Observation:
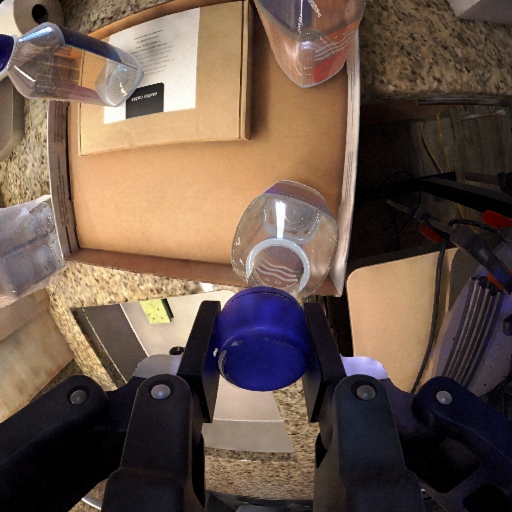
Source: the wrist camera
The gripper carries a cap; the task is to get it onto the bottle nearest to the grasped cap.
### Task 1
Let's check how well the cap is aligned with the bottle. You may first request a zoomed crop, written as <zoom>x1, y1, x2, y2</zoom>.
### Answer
<zoom>170, 220, 370, 420</zoom>
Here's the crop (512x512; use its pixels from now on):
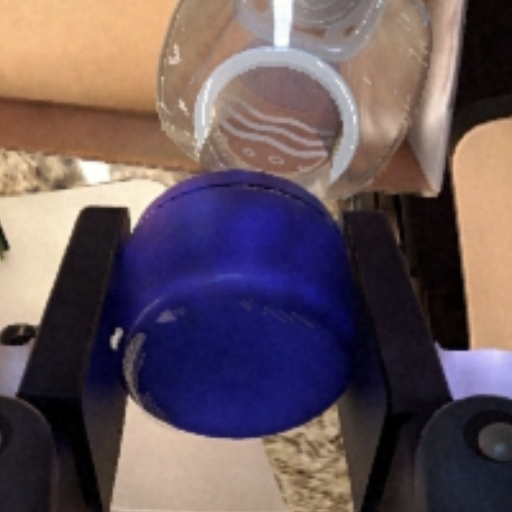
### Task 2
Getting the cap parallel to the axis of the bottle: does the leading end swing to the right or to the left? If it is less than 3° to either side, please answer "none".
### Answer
Right
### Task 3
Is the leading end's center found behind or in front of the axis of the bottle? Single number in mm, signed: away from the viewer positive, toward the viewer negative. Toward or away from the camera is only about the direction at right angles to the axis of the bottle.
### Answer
-0.4
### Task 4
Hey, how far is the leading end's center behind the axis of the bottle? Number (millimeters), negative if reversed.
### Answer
-0.4
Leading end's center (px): (236, 257)
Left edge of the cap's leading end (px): (130, 237)
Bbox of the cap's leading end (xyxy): [130, 165, 343, 331]
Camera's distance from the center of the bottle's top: 11.4 cm
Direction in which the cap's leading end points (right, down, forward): [0.03, -0.41, 0.91]
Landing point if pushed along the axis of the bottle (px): (262, 168)
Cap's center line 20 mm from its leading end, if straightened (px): (207, 357)
